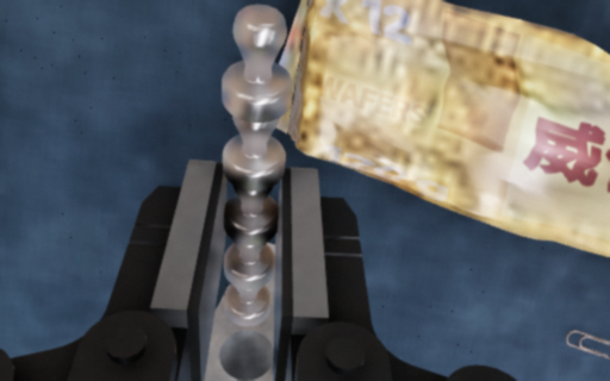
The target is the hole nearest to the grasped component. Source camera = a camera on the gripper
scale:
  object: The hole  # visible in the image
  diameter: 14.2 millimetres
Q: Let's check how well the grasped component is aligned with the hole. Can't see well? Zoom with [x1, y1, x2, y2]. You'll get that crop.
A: [150, 151, 380, 381]
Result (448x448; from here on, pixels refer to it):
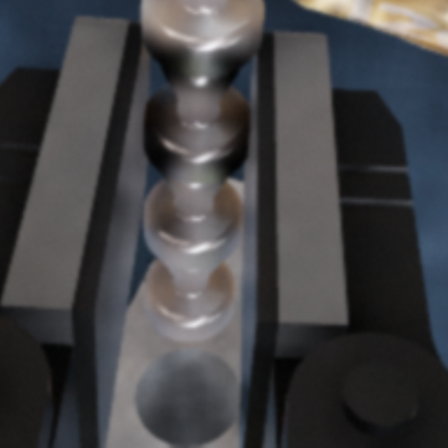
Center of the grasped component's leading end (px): [189, 304]
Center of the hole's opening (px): [188, 396]
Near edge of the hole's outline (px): [187, 447]
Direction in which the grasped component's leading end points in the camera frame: [-0.10, 0.67, 0.74]
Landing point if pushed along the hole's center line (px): [187, 385]
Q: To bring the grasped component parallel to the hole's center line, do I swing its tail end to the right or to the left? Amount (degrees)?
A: Left, 0.7°
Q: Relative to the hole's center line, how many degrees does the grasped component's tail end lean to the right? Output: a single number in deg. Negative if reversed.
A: 0.7
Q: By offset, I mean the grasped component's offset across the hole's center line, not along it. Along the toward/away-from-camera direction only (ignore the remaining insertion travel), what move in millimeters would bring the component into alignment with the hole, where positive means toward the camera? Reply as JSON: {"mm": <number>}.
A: {"mm": 1.6}
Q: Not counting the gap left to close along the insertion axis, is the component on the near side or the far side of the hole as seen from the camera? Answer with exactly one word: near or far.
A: far
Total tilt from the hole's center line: 0.8°
